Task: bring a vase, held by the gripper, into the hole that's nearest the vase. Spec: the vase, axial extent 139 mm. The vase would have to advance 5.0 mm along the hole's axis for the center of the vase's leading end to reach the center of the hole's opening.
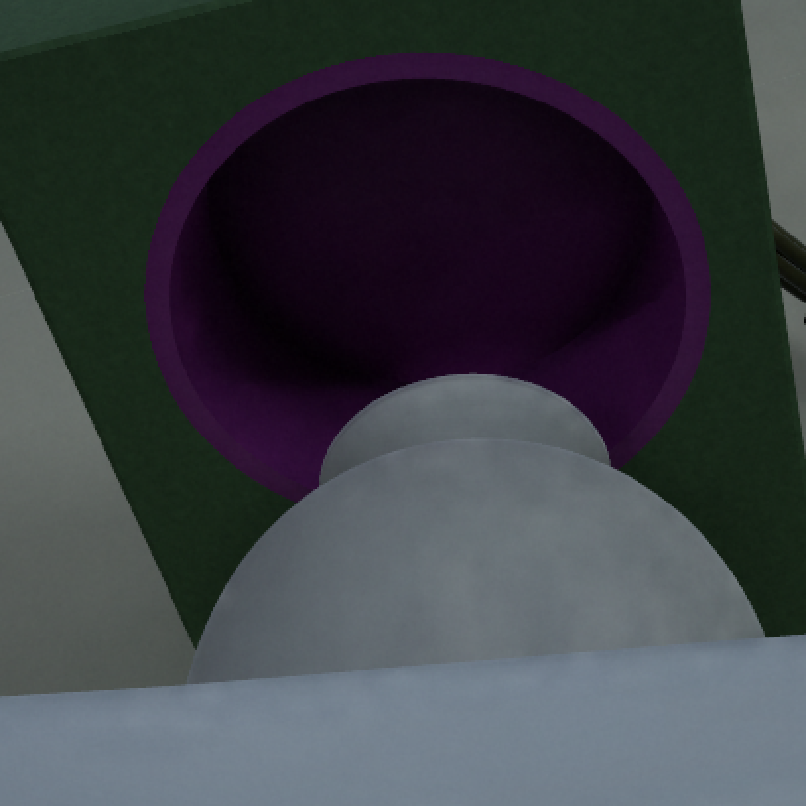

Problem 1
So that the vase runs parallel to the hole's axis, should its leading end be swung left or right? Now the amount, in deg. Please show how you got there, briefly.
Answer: Leading end at (465, 486)
30 mm back along its center line: (473, 632)
If it were straight, that would be at (467, 618)
The difference has a component of 6.7 px right
At about 7.13 px/mm, that's 6.7 / 7.13 = 0.9 mm
Its back end leans asin(0.9 / 30) = 2° that way, so its leading end points left
So: Right, 2°
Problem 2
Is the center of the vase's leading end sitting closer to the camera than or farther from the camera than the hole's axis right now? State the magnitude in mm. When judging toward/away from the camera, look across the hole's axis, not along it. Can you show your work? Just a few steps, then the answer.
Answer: Leading end at (465, 486), hole at (427, 316)
Gap along the axis ≈ 5.0 mm
Pushed straight in, it lands at (465, 467)
Its miss has a component of 149.9 px farther from the camera
Scale that way ≈ 5.32 px/mm
Offset = 149.9 / 5.32 = 28.2 mm
So: Farther, 28.2 mm
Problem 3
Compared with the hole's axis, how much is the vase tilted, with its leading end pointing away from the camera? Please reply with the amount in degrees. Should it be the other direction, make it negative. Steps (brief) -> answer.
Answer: Leading end at (465, 486)
30 mm back along its center line: (473, 632)
If it were straight, that would be at (467, 618)
The difference has a component of 14.7 px farther from the camera
At about 5.32 px/mm, that's 14.7 / 5.32 = 2.8 mm
Its back end leans asin(2.8 / 30) = 5° that way, so its leading end points closer to the camera
So: -5
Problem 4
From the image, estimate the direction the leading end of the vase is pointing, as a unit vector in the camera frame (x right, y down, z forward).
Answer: [-0.03, -0.59, 0.81]
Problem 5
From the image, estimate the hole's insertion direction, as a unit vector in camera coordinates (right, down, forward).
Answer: [0.01, -0.51, 0.86]
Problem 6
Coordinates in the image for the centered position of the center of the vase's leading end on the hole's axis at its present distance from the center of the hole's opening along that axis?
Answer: (427, 334)
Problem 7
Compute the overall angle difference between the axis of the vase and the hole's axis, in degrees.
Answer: 6°
